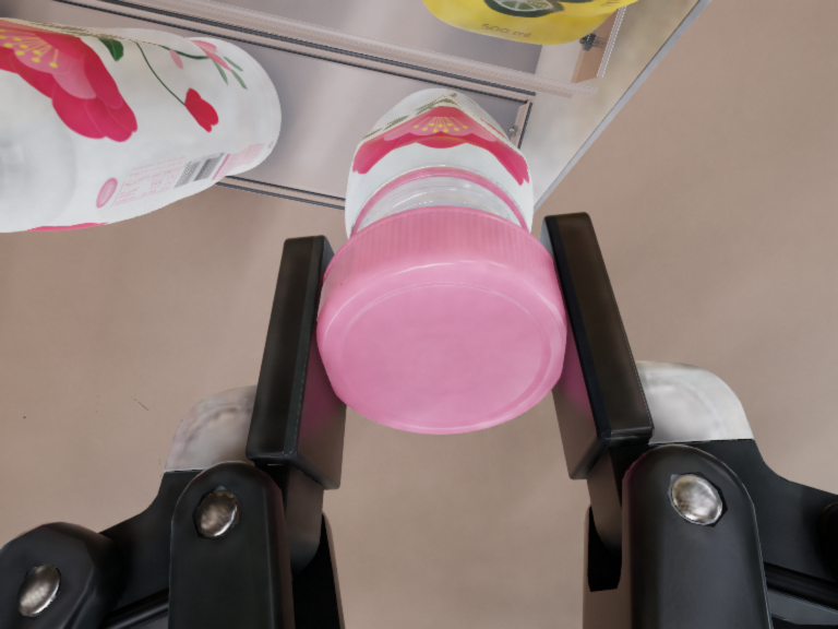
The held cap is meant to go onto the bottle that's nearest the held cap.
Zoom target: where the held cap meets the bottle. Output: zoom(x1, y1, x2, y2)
zoom(200, 100, 560, 460)
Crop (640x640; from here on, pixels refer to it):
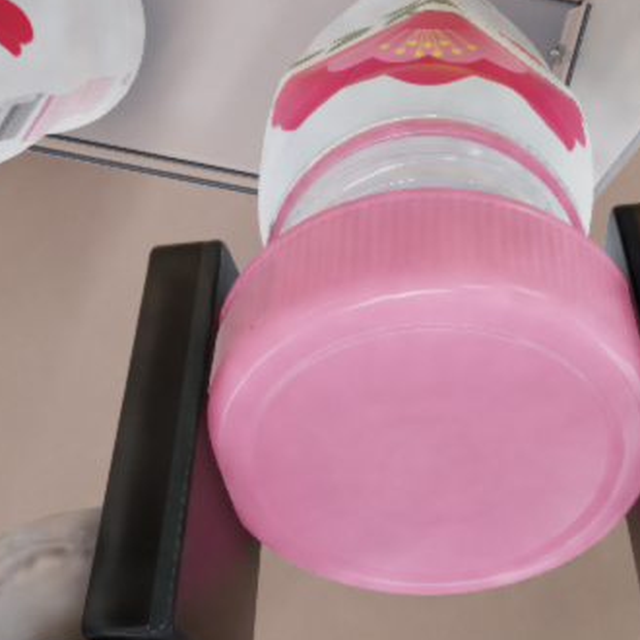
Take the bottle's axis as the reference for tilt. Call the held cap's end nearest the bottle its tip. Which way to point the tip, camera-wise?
Away from the camera.
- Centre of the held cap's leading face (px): [427, 378]
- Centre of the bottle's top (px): [427, 331]
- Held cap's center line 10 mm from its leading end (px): [430, 455]
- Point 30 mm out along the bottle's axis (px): [431, 483]
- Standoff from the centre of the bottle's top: 12.6 mm
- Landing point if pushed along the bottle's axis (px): [426, 328]
